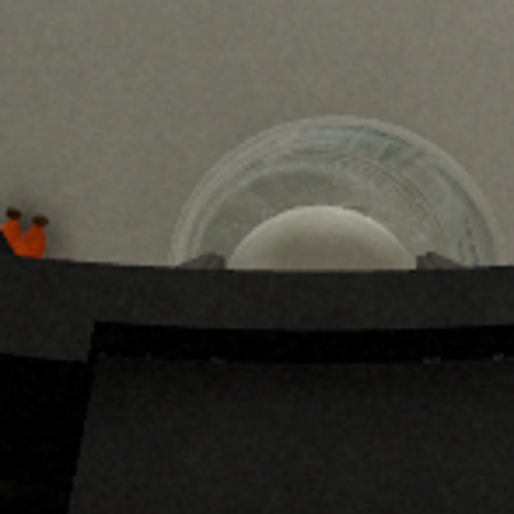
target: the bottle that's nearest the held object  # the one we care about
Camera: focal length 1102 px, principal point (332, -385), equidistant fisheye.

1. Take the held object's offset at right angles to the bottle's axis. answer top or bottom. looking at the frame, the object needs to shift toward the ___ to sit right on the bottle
top

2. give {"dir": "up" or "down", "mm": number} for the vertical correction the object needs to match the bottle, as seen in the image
{"dir": "up", "mm": 2.9}

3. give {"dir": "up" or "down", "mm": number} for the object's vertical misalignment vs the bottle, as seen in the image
{"dir": "down", "mm": 2.9}

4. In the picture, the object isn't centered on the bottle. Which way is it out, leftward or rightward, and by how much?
Leftward, 7.0 mm

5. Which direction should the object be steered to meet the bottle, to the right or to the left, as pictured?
It should be steered to the right.
